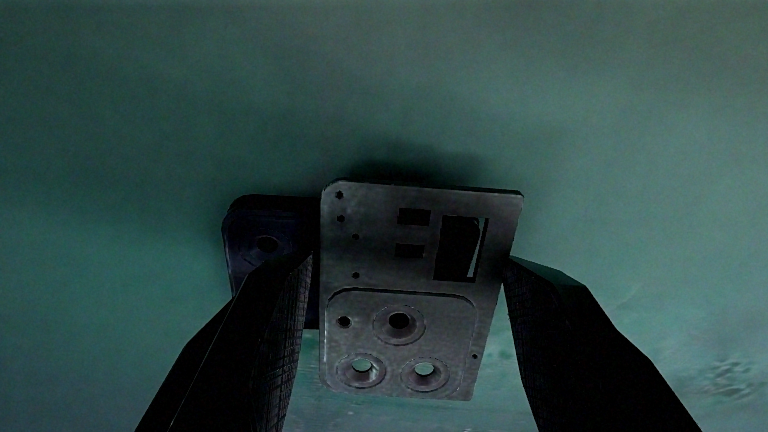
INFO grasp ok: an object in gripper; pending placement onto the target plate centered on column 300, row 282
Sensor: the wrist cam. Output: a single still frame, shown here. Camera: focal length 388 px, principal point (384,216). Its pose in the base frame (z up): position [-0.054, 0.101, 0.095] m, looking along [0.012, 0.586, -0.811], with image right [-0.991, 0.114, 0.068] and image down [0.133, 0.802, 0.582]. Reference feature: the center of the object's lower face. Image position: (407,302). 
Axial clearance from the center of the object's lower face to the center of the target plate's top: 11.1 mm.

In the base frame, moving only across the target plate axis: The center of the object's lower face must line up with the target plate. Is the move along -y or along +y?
-y

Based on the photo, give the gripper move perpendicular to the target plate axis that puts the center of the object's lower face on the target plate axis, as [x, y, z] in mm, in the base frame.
[31.8, -3.0, 0.0]

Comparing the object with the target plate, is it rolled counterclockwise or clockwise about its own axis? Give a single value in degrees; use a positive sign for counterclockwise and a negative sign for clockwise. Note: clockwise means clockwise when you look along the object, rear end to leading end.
2

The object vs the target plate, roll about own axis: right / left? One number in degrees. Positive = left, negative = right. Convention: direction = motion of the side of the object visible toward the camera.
2
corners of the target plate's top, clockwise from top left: (217,213), (379,222), (363,333), (235,331)

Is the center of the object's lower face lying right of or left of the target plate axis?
right

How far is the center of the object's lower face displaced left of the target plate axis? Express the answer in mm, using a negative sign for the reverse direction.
-31.8

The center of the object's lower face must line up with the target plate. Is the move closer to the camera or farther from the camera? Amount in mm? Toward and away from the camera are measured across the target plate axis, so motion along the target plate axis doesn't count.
2.1 mm farther

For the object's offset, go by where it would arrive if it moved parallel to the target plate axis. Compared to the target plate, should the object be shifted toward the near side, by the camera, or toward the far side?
Toward the far side, 2.1 mm.
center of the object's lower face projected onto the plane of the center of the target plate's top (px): (402,275)

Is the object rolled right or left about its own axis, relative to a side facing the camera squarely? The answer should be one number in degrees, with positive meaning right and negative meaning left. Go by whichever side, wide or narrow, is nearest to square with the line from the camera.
9

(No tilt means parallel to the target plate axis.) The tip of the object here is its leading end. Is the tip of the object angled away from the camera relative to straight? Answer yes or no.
yes
